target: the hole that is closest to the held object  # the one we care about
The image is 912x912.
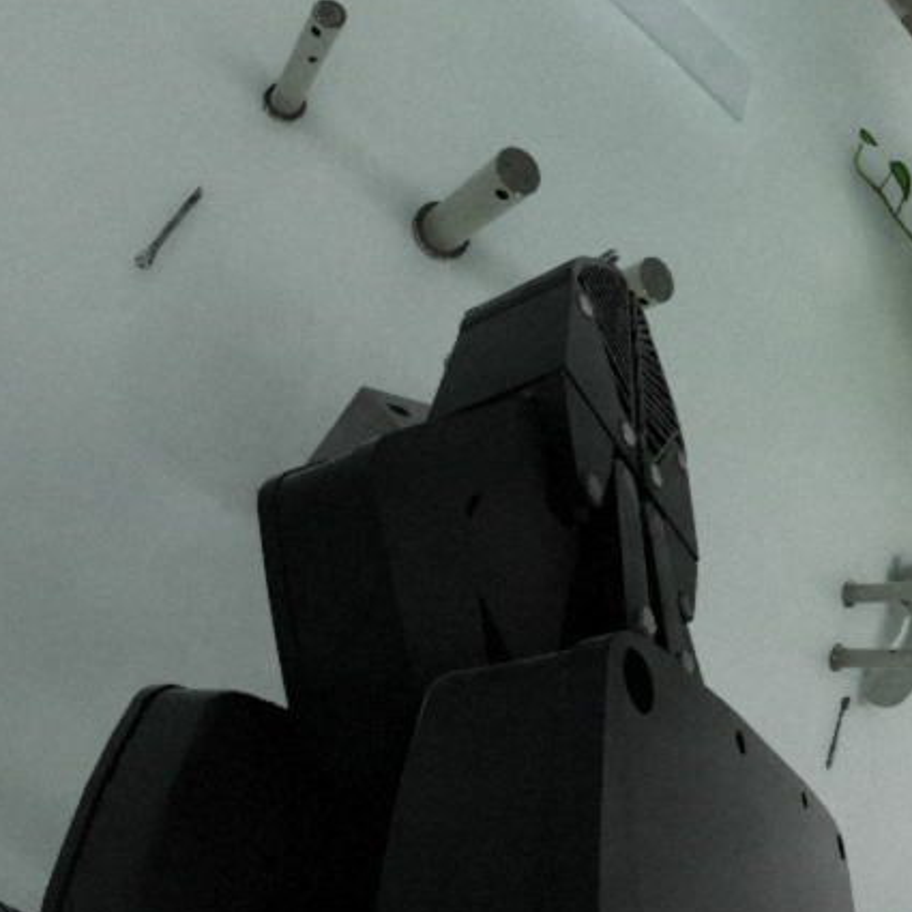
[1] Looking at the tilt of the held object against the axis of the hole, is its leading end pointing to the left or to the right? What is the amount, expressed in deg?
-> 20° left
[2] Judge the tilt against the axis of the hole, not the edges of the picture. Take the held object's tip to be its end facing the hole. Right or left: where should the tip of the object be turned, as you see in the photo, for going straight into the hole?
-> right
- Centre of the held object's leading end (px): x=445, y=369
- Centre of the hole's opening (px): x=399, y=410
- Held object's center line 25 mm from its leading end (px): x=526, y=316
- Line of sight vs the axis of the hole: 75°
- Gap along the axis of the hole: 17.5 mm
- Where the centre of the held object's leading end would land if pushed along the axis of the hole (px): x=406, y=421
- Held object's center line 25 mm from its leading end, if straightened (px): x=503, y=292
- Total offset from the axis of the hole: 5.9 mm
